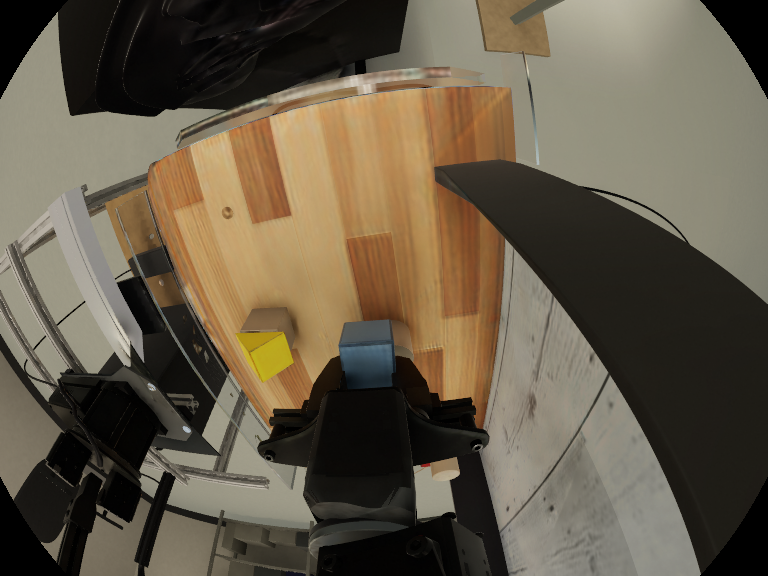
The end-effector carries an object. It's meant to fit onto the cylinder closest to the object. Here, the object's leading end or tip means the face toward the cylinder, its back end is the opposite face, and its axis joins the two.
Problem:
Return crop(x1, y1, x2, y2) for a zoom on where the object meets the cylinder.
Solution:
crop(280, 270, 430, 420)
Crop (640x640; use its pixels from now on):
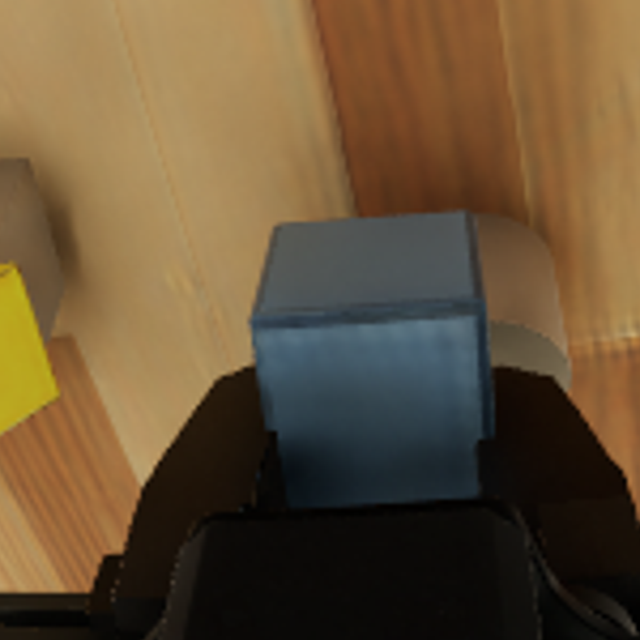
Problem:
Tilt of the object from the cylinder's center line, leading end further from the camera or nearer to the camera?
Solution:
further
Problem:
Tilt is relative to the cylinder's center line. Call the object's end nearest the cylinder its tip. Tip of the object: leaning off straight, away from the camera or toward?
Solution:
Away
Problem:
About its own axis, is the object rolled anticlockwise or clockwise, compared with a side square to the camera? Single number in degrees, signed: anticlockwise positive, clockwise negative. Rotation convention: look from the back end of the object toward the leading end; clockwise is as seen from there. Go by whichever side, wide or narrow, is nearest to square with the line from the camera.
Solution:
6
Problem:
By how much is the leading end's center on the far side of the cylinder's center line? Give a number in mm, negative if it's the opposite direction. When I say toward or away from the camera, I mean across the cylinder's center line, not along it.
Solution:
-15
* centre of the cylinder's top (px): (485, 386)
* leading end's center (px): (391, 401)
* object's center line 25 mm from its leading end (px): (390, 502)
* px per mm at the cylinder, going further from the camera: 4.3
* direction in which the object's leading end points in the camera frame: [-0.03, -0.30, 0.95]
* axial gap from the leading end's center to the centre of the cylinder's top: 18 mm
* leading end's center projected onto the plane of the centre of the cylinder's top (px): (391, 322)
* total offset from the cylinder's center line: 21 mm
